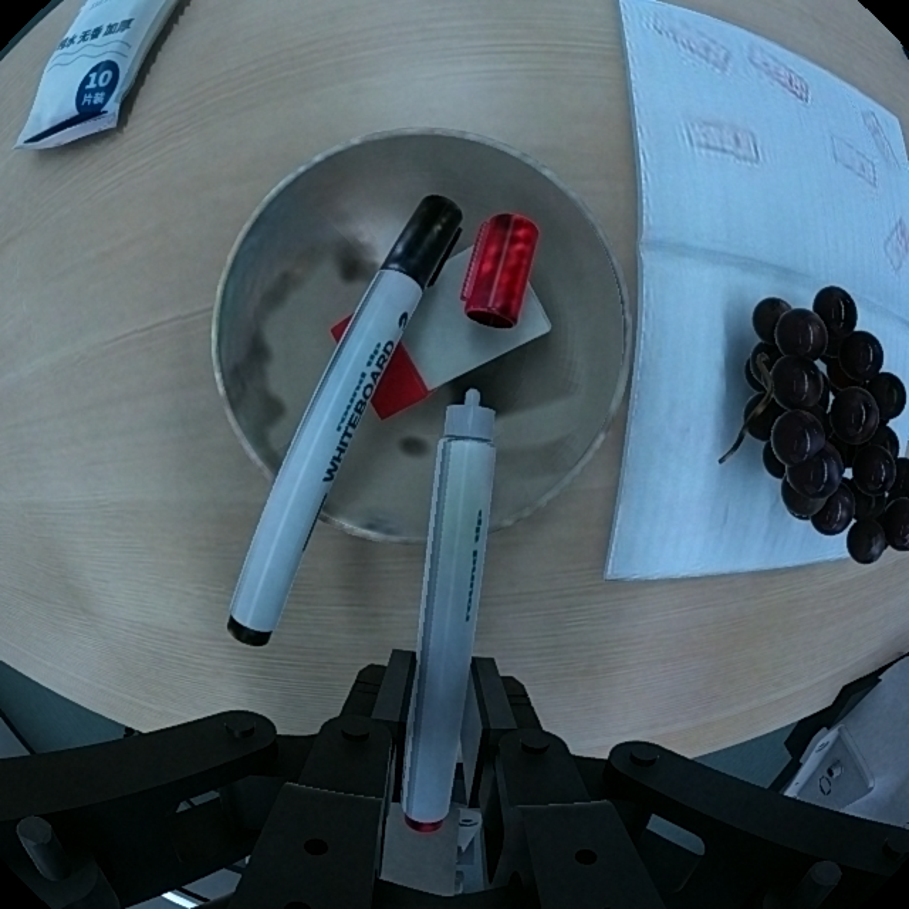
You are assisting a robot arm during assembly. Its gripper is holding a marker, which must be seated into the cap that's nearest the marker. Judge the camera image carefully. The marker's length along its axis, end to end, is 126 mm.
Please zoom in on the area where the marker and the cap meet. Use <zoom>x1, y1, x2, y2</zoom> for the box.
<zoom>200, 190, 610, 600</zoom>
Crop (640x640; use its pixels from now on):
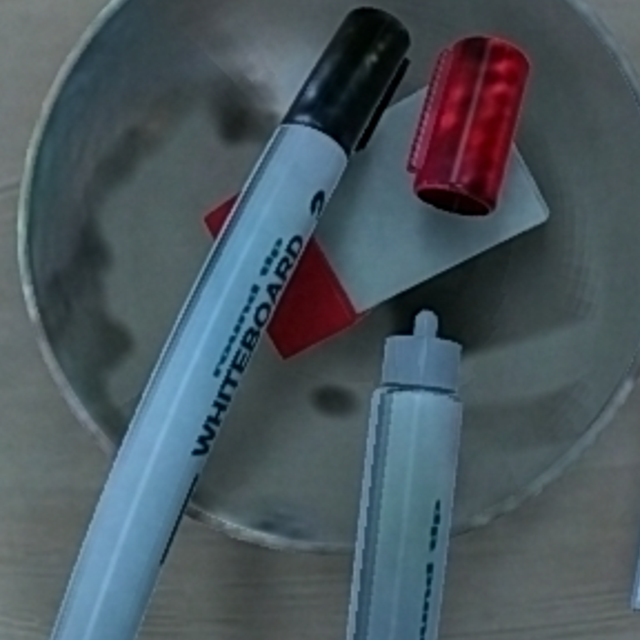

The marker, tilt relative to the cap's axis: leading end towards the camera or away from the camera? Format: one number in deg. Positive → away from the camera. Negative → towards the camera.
6

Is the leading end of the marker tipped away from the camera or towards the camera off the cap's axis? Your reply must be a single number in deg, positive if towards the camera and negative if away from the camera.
-6

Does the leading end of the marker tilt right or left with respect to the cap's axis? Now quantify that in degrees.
8° left

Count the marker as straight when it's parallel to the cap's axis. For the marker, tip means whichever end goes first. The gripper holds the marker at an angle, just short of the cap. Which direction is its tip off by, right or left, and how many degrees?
Left, 8 degrees

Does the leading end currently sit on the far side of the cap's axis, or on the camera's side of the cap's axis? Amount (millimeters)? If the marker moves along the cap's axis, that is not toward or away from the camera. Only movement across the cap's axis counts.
10.3 mm to the camera's side

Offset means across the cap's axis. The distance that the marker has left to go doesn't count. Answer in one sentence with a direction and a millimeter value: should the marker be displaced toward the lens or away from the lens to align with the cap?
It should be displaced 10.3 mm away from the lens.

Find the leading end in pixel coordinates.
[427, 310]

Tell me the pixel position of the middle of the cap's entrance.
[453, 202]

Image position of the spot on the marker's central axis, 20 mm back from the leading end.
[413, 442]

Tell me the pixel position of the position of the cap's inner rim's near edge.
[455, 192]

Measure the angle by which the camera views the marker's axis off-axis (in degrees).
78

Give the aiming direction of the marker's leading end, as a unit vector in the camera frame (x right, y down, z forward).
[0.11, -0.99, 0.05]

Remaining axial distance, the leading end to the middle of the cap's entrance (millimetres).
20.5 mm

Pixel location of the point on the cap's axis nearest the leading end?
[423, 316]

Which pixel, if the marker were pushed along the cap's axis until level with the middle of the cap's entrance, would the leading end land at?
[459, 185]

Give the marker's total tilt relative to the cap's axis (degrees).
10
